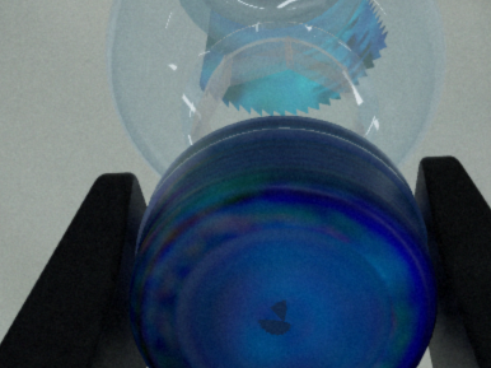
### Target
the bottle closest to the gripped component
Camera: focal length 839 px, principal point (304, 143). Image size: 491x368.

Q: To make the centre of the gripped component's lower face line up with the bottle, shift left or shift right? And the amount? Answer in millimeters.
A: 0 mm
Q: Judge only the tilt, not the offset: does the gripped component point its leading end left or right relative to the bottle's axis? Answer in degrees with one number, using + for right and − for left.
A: 1
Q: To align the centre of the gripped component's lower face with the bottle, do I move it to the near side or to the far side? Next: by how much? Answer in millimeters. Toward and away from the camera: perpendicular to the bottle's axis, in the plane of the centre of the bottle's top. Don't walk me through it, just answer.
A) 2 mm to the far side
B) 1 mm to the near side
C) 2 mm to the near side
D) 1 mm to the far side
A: A
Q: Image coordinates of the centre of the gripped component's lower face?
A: (283, 240)
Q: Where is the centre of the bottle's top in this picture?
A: (281, 145)
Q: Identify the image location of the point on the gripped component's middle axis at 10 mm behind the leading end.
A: (283, 289)
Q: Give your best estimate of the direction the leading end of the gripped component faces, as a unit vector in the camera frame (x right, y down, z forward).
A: [-0.03, -0.41, 0.91]
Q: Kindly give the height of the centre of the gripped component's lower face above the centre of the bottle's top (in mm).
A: 31 mm
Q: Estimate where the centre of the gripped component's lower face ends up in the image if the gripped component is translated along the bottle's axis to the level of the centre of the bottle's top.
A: (277, 134)
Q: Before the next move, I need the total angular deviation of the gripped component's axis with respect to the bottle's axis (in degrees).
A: 1 degree
